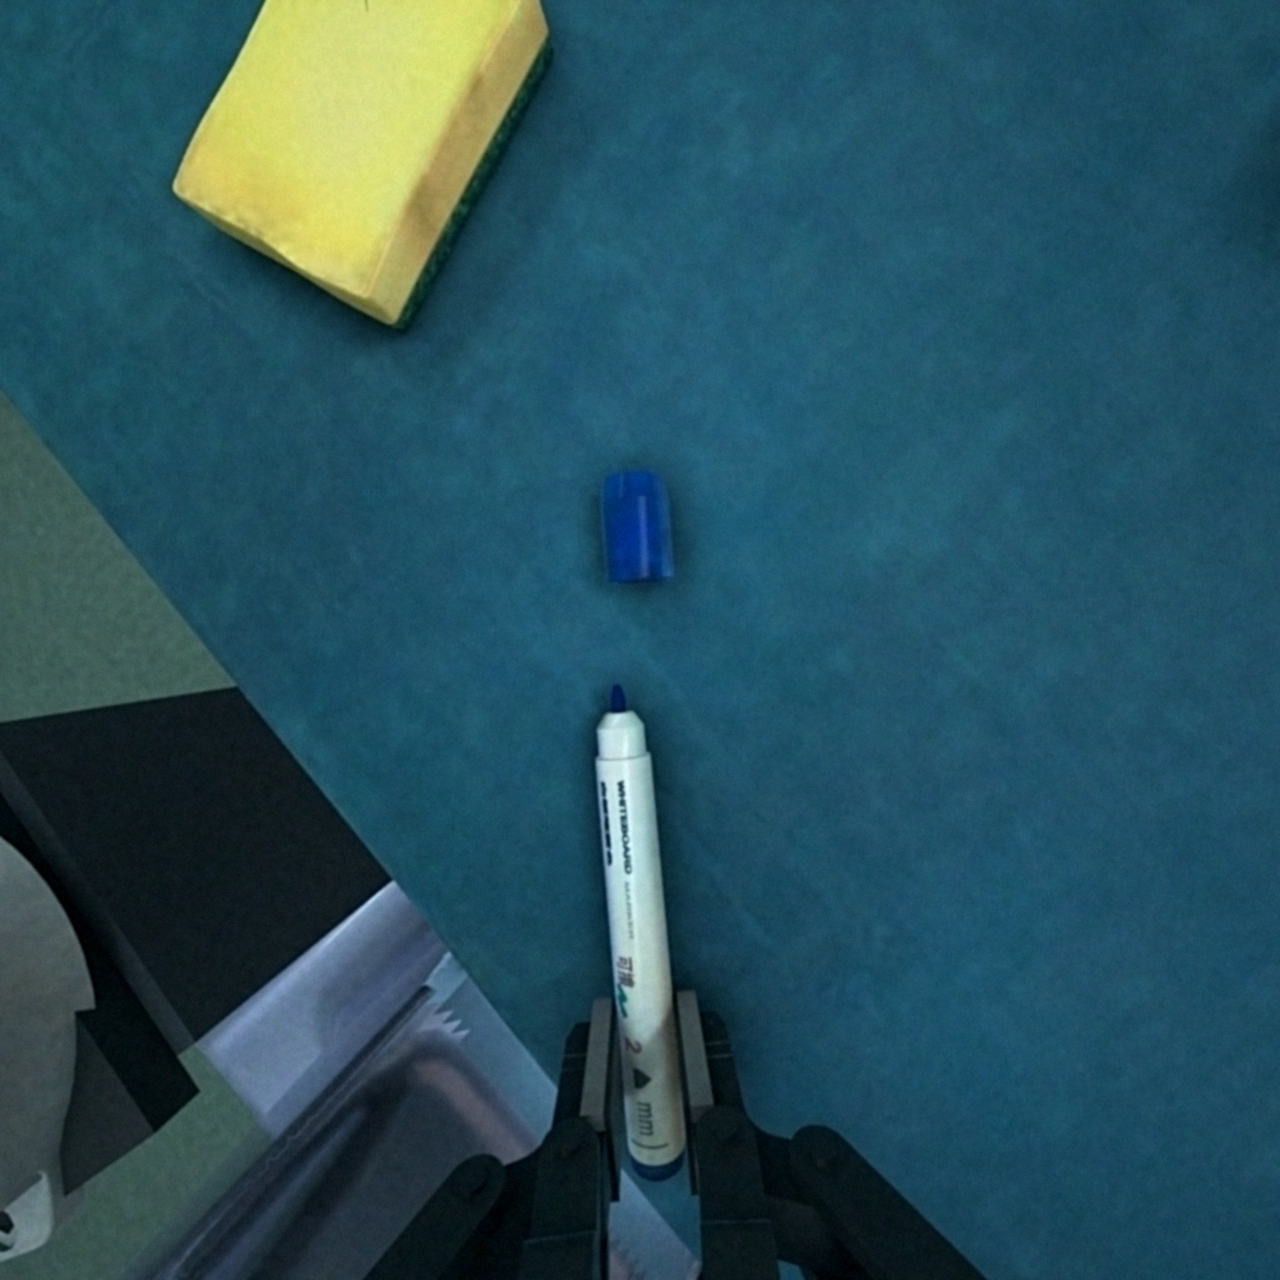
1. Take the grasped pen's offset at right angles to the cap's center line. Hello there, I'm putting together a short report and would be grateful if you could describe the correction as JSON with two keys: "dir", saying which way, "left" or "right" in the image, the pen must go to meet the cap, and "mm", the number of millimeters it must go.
{"dir": "right", "mm": 9.0}
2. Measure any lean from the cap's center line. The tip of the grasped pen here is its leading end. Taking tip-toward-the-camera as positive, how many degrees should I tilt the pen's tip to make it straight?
6 degrees
